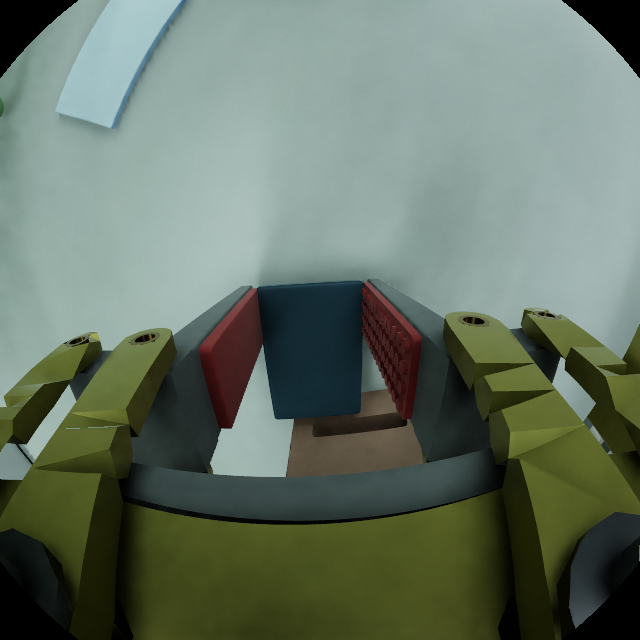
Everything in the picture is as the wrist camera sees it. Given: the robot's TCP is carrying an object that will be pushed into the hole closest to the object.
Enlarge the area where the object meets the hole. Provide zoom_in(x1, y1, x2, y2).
zoom_in(200, 210, 460, 470)
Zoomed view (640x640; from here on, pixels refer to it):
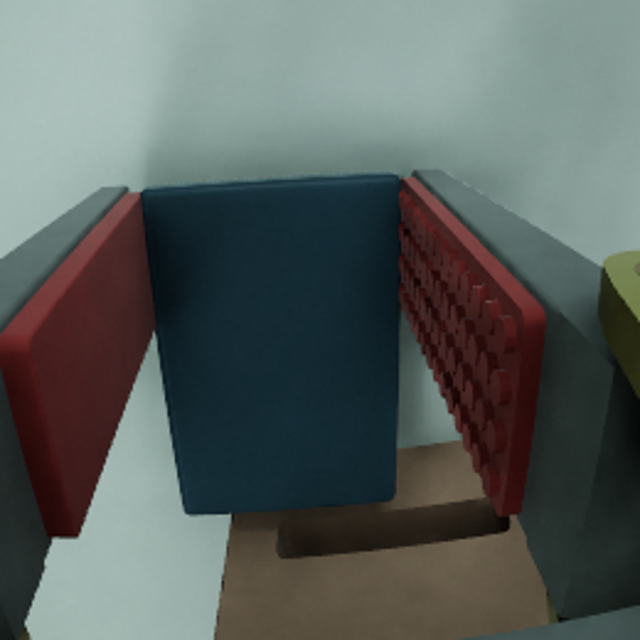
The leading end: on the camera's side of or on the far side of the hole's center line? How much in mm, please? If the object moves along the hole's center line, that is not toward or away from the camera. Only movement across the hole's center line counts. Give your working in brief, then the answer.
Leading end at x=289, y=505, hole at x=392, y=529
Gap along the axis ≈ 6.6 mm
Pushed straight in, it lands at x=295, y=527
Its miss has a component of 21.7 px away from the camera
Scale that way ≈ 3.82 px/mm
Offset = 21.7 / 3.82 = 5.7 mm
Answer: 5.7 mm to the far side
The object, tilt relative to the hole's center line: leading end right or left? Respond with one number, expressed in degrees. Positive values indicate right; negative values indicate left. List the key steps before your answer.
Leading end at x=289, y=505
50 mm back along its center line: x=273, y=254
If it were straight, that would be at x=228, y=275
The difference has a component of 47.0 px right
At about 6.52 px/mm, that's 47.0 / 6.52 = 7.2 mm
Its back end leans asin(7.2 / 50) = 8° that way, so its leading end points left
Answer: -8
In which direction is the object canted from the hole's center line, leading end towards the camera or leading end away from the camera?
Towards
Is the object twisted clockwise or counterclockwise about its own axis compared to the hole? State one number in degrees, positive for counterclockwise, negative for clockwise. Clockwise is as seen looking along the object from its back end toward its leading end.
7
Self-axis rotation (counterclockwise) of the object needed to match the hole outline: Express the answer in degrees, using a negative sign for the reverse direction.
-7
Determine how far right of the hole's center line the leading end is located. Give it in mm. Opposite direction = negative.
-18.1
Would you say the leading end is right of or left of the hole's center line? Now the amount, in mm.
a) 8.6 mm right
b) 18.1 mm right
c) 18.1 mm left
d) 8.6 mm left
c
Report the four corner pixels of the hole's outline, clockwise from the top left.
x=278, y=522, x=503, y=494, x=513, y=531, x=275, y=559
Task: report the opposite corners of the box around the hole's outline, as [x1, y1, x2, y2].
[275, 494, 513, 559]
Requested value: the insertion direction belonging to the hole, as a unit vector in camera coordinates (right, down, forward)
[0.18, 0.88, 0.45]
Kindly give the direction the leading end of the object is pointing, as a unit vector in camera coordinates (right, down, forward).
[0.05, 0.94, 0.34]
